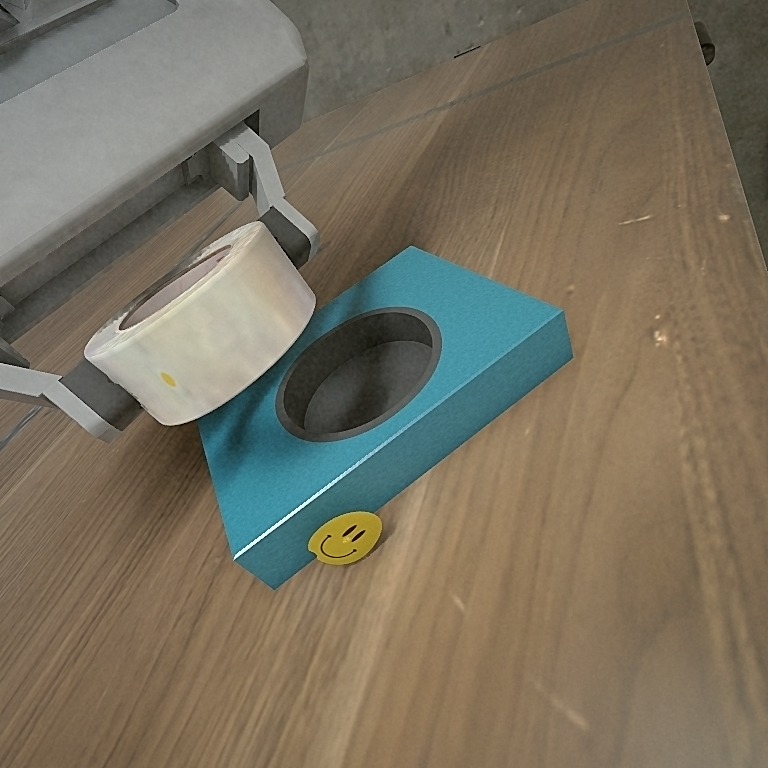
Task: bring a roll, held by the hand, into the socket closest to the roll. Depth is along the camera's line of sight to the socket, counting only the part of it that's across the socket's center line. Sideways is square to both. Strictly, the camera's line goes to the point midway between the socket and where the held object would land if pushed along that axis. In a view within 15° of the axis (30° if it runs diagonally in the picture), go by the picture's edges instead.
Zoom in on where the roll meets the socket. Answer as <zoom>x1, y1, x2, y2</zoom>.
<zoom>20, 170, 490, 640</zoom>
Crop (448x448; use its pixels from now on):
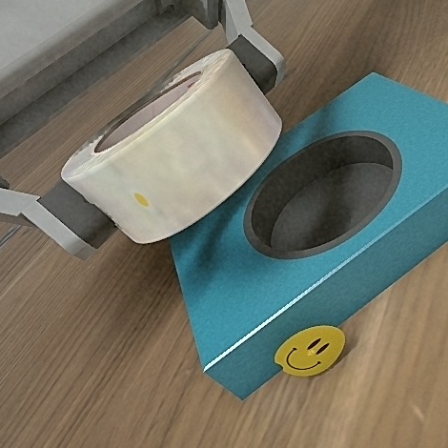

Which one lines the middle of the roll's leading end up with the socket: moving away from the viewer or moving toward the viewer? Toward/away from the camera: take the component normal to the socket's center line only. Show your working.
Lower end at (207, 172), socket at (320, 187)
Gap along the axis ≈ 38.8 mm
Pushed straight in, it lands at (263, 240)
Its miss has a component of 10.1 px toward the viewer
Scale that way ≈ 1.36 px/mm
Offset = 10.1 / 1.36 = 7.4 mm
Answer: Away

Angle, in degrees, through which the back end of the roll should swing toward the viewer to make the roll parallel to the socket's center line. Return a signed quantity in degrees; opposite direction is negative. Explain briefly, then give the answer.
If it were straight, the roll would be seen about 65° from end-on
It's seen about 72° from end-on
Its back end leans 72 - 65 = 7° away from the viewer, so its lower end points toward the viewer
Answer: 7

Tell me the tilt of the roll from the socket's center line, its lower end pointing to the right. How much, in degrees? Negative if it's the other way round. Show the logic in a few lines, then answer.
Lower end at (207, 172)
20 mm back along its center line: (168, 128)
If it were straight, that would be at (170, 129)
The difference has a component of 2.8 px to the left
At about 3.06 px/mm, that's 2.8 / 3.06 = 0.9 mm
Its back end leans asin(0.9 / 20) = 3° that way, so its lower end points to the right
Answer: 3
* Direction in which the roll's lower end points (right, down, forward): [0.49, 0.70, 0.52]
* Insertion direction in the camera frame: [0.40, 0.68, 0.62]
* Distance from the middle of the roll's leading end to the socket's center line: 33.5 mm
